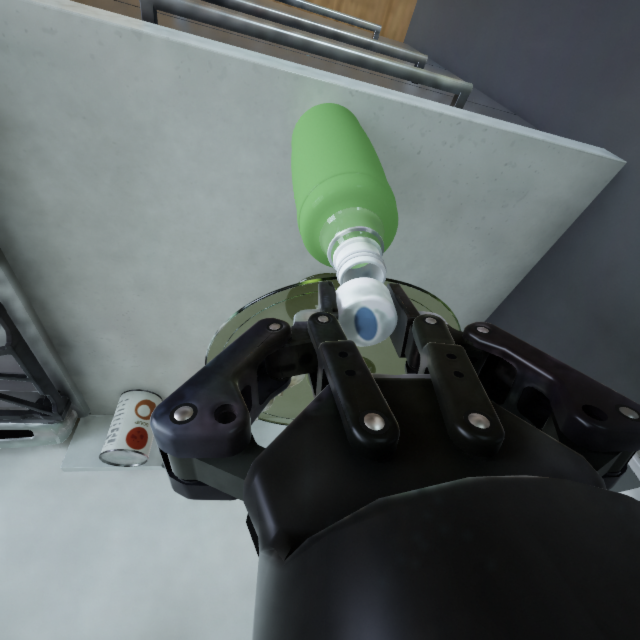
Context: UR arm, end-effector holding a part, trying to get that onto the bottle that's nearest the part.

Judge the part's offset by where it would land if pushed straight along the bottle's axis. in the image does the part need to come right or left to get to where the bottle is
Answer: right
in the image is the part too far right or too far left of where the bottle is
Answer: too far left
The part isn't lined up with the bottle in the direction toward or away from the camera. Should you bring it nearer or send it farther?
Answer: Farther
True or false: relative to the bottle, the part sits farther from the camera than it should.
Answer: False
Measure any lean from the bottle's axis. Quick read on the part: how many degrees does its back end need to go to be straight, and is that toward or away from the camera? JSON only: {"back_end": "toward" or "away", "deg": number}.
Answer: {"back_end": "away", "deg": 10}
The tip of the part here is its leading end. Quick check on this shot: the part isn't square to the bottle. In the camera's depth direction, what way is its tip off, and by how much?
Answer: Away from the camera, 10°
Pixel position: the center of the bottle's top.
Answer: (363, 279)
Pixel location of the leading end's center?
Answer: (360, 303)
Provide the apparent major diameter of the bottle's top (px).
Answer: 48 px
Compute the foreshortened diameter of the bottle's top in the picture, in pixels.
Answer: 35 px
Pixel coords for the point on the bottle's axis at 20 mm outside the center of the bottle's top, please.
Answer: (370, 305)
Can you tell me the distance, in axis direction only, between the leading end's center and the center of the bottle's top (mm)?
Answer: 19.4 mm
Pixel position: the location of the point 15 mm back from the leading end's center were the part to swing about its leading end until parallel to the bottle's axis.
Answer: (366, 325)
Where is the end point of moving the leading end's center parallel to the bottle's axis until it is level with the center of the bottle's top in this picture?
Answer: (354, 277)
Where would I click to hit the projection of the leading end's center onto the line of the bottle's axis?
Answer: (370, 304)
